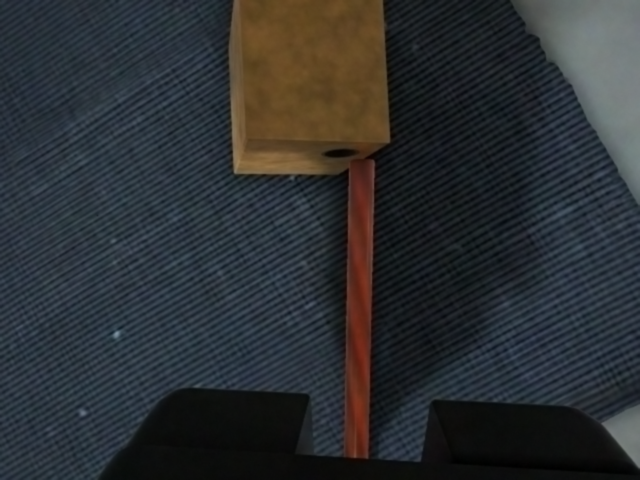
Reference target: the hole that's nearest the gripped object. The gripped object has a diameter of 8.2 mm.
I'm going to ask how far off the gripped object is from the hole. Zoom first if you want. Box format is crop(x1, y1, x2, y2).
crop(310, 140, 430, 260)
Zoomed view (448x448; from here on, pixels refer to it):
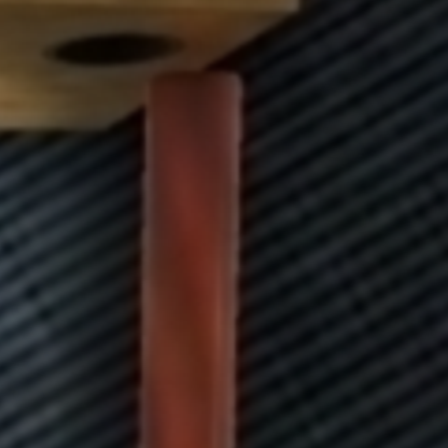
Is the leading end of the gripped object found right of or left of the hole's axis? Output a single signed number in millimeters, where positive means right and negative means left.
6.9
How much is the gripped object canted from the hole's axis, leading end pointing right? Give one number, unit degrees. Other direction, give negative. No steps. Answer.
4
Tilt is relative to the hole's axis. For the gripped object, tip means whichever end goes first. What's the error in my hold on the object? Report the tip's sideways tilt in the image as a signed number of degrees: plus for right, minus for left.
4°
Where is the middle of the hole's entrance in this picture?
(113, 50)
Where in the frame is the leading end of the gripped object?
(193, 76)
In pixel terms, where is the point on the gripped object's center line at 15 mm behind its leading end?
(190, 247)
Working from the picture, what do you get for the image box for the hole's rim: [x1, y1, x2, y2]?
[53, 34, 173, 64]
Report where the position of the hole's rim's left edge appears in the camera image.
(53, 54)
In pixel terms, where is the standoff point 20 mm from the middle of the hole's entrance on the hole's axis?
(124, 275)
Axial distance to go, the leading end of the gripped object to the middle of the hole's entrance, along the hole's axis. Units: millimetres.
2.7 mm
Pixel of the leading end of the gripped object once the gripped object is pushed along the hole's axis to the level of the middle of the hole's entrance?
(192, 46)
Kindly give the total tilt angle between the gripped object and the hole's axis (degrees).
6
